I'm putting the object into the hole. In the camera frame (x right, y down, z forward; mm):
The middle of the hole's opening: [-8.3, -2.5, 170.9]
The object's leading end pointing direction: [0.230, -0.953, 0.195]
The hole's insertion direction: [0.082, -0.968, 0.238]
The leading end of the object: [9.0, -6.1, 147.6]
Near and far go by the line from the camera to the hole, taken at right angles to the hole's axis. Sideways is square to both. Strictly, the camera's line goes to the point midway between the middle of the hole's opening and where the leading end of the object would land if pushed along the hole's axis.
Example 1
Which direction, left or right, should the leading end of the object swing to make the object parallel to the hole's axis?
left

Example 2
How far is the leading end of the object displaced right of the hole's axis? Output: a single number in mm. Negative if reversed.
17.0

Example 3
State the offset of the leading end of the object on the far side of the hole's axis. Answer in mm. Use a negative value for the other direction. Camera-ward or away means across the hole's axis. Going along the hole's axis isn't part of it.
-23.9

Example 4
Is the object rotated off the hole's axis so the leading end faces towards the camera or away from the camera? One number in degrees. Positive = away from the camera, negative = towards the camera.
-2
